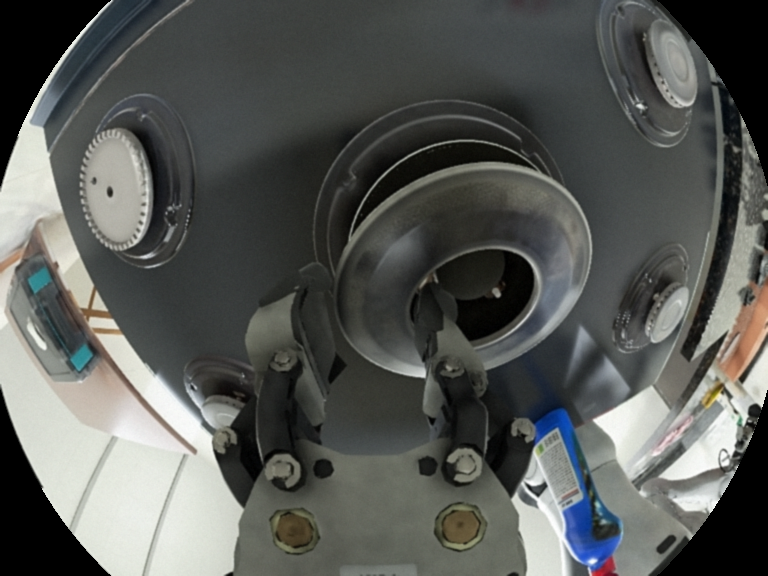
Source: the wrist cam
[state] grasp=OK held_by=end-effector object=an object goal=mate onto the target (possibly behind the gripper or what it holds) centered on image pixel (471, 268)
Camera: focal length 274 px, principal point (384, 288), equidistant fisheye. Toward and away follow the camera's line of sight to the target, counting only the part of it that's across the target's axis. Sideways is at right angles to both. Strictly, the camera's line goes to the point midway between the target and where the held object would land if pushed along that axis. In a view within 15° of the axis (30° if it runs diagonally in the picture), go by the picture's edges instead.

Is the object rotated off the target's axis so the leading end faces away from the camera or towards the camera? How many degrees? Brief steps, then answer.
If it were straight, the object would be seen about 37° from end-on
It's seen about 48° from end-on
Its back end leans 48 - 37 = 11° away from the camera, so its leading end points towards the camera
Answer: 11 deg towards

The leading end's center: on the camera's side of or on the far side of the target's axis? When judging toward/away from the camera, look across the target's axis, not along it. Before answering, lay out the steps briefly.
Leading end at (474, 300), target at (471, 268)
Gap along the axis ≈ 20.3 mm
Pushed straight on, it lands at (463, 281)
Its miss has a component of 6.9 px away from the camera
Scale that way ≈ 1.54 px/mm
Offset = 6.9 / 1.54 = 4.5 mm
Answer: Far side
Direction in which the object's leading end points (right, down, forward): [-0.05, -0.65, 0.76]
